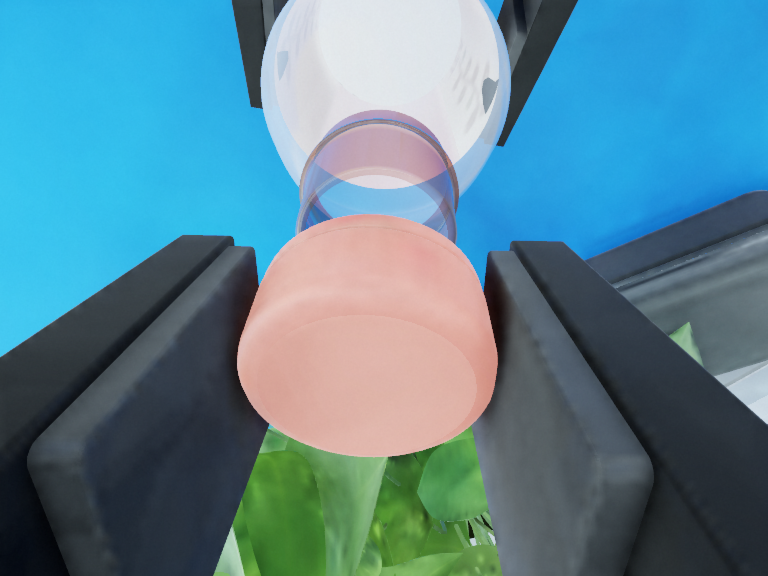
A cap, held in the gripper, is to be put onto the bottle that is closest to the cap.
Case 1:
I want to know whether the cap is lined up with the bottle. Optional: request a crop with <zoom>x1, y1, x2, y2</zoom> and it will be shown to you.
<zoom>180, 150, 520, 490</zoom>
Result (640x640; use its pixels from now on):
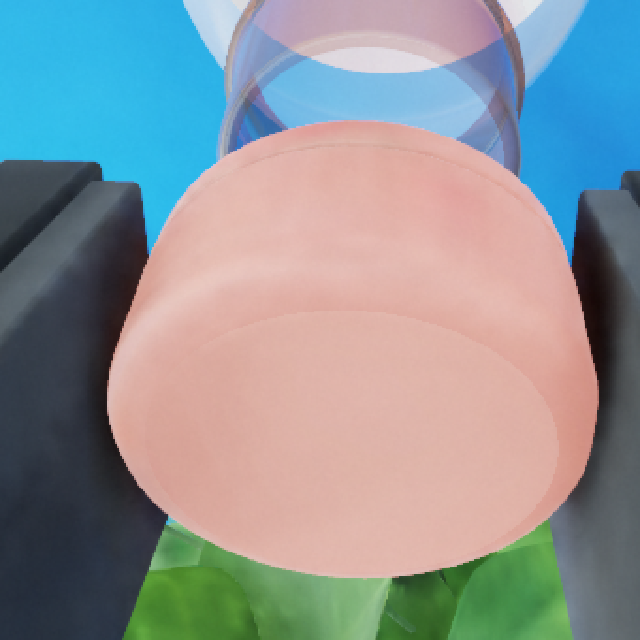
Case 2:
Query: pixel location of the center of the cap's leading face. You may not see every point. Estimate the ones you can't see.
(362, 293)
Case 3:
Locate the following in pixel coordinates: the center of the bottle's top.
(369, 172)
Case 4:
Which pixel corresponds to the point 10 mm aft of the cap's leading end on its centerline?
(355, 397)
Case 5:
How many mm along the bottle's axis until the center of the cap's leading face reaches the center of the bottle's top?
13 mm
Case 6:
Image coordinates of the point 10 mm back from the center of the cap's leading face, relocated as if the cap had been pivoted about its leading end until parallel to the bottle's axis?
(354, 395)
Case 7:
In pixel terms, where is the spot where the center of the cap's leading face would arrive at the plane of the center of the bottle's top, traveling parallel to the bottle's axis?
(369, 190)
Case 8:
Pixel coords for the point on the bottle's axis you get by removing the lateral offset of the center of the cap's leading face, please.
(361, 274)
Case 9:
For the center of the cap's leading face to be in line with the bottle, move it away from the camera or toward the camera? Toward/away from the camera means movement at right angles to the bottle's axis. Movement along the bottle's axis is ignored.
Toward
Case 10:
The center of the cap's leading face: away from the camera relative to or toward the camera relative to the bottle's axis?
Away
